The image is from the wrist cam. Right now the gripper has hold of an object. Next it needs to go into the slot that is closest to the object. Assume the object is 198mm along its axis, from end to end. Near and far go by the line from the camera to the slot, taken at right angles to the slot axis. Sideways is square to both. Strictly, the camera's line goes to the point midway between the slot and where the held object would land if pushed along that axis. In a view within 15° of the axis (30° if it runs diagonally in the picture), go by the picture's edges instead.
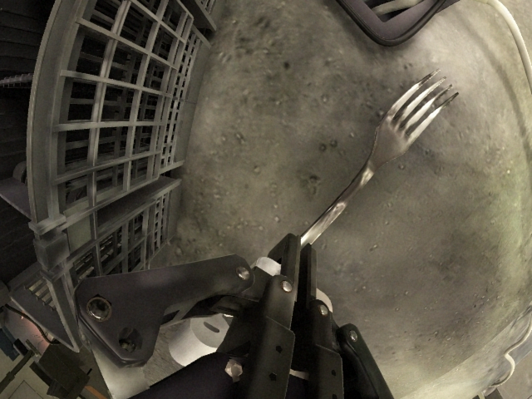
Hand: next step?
Move the object 4 mm toward the viewer. Then guide it straight in.
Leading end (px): (225, 315)
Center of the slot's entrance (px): (211, 327)
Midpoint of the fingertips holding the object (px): (292, 252)
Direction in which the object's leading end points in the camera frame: [-0.62, 0.74, 0.28]
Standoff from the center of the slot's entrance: 17 mm
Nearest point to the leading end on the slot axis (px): (222, 317)
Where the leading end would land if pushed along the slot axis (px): (213, 325)
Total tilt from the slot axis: 1.0 deg
